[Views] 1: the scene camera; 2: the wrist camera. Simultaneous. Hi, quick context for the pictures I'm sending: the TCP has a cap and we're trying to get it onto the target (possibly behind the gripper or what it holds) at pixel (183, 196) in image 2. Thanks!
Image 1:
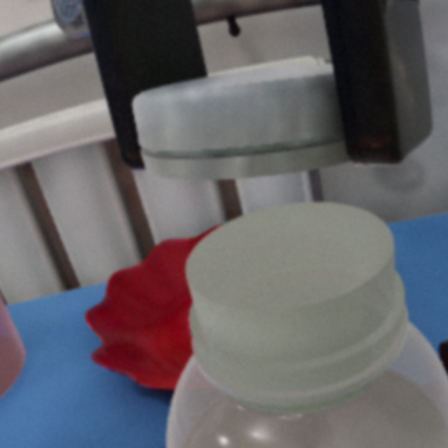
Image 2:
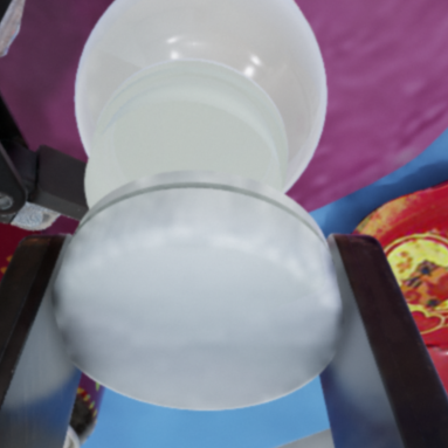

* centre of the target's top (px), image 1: [287, 247]
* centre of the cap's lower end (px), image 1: [265, 146]
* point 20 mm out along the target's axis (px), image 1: [265, 131]
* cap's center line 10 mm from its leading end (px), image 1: [256, 86]
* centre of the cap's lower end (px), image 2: [199, 275]
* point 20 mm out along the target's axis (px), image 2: [171, 268]
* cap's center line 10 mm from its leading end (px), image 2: [195, 330]
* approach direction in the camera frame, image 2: [0.05, -0.52, 0.85]
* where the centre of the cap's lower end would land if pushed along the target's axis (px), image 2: [203, 219]
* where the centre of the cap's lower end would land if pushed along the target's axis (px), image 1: [281, 231]

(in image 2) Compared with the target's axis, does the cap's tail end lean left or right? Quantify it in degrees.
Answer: 1° right

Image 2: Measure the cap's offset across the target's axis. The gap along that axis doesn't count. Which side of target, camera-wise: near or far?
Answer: Far.

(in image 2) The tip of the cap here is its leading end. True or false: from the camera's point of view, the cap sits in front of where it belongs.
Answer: False

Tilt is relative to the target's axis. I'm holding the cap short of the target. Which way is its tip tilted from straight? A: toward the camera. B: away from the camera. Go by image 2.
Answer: A

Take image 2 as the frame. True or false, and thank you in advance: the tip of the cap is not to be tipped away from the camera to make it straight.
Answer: False

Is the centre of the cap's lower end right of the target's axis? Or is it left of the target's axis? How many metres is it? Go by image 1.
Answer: 0.001 m left

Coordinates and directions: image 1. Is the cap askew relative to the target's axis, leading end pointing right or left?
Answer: left

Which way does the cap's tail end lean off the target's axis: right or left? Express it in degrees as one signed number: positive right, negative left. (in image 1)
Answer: 4
